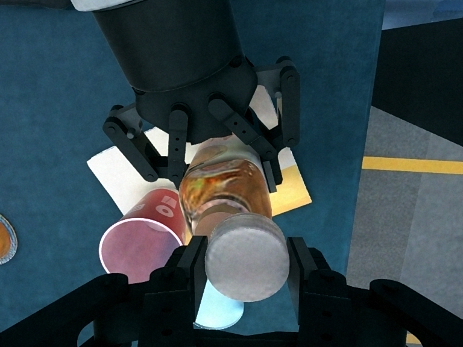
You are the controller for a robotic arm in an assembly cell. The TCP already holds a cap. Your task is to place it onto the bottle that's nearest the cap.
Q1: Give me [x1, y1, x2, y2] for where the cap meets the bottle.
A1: [150, 130, 350, 330]
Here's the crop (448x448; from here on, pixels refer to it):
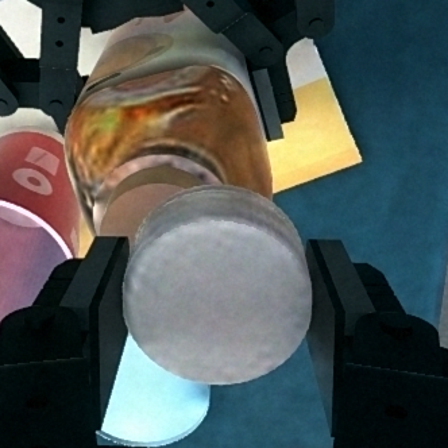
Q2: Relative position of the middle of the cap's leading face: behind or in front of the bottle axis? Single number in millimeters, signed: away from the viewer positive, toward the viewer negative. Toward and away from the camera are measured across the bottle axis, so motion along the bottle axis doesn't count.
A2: -10.5
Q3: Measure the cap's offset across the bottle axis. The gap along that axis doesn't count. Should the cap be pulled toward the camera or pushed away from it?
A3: pushed
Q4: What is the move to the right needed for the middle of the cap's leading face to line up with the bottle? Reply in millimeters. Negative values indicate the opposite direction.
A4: -14.0
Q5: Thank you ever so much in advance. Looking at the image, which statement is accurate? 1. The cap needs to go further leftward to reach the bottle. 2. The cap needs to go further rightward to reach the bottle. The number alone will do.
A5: 1
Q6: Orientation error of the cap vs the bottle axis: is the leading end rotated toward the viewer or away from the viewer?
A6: Away
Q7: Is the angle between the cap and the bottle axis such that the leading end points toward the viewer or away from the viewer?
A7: Away
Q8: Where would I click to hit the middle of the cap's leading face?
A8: (217, 263)
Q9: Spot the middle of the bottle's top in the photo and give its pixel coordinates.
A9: (160, 239)
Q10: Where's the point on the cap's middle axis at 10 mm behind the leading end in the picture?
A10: (216, 288)
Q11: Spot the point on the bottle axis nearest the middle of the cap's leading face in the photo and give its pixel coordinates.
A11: (152, 297)
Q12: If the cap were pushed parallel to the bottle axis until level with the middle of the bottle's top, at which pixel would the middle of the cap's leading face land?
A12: (217, 208)
